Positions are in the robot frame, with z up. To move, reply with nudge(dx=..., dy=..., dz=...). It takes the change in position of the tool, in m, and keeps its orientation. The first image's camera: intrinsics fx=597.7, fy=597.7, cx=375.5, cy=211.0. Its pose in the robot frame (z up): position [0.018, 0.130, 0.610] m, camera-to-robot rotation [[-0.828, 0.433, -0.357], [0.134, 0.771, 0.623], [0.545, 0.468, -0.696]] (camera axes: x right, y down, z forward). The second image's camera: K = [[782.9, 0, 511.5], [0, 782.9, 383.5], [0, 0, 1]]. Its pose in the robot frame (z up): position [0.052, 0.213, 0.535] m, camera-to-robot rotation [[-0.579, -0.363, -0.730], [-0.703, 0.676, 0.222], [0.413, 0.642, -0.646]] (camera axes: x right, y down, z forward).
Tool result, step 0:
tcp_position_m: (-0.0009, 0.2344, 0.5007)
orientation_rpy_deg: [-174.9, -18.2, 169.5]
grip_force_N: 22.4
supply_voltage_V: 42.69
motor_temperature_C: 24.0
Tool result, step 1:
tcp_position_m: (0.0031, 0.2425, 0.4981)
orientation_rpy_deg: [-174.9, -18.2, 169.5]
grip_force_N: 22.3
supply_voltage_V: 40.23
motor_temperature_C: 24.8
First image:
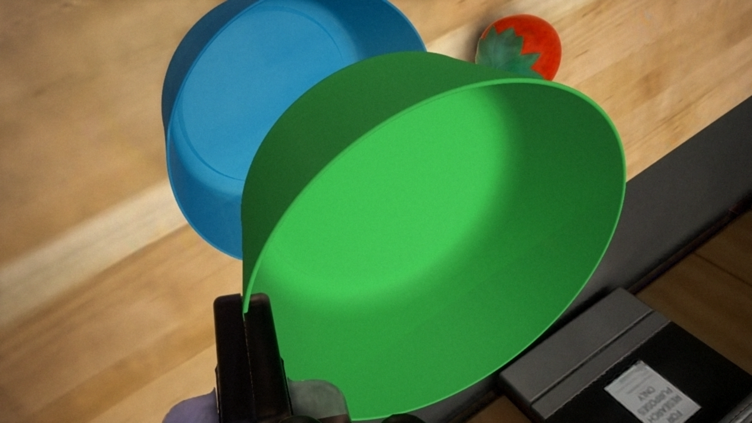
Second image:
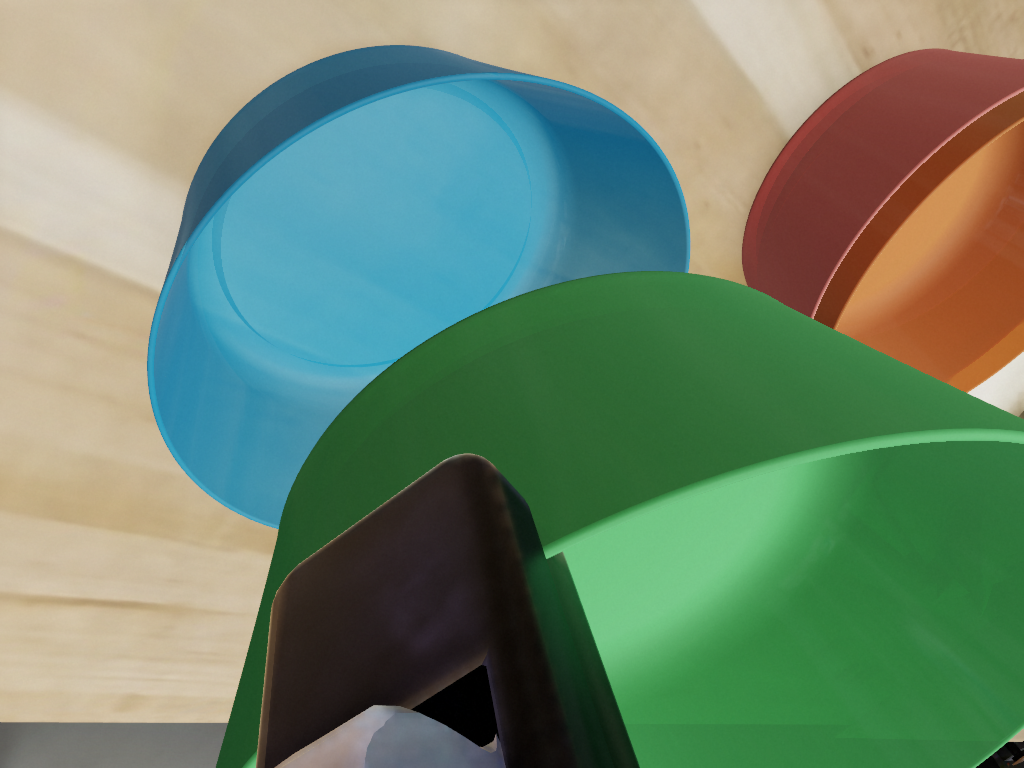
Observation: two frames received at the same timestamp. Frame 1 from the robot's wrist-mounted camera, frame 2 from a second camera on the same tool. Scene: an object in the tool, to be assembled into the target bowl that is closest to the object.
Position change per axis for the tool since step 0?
(0.0040, 0.0081, -0.0026)
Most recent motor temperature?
24.8 C
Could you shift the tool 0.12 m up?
nudge(dx=0.0000, dy=0.0000, dz=0.1200)
